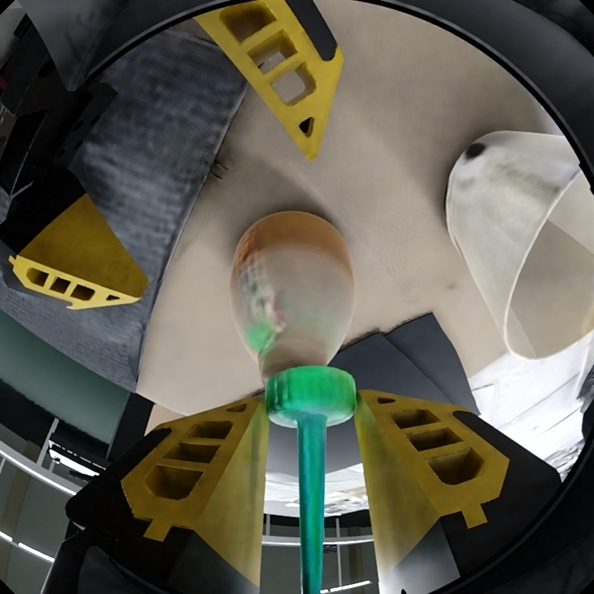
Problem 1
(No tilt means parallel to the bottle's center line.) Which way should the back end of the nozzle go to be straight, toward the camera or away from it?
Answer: Toward the camera, by 10°.
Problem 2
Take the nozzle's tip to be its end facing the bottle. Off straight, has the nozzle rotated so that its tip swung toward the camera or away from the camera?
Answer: Toward the camera
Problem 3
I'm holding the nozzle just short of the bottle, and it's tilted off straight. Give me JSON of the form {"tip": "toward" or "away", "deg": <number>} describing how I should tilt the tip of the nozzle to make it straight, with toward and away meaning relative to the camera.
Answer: {"tip": "away", "deg": 10}
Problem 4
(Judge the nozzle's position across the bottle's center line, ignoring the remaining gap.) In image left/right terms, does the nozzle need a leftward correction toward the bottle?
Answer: Yes
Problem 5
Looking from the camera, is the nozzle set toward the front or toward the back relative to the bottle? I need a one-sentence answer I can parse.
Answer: It is set toward the front.
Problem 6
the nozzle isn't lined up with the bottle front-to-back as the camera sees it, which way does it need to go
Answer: back, away from the camera
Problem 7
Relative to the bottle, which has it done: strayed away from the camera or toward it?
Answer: toward
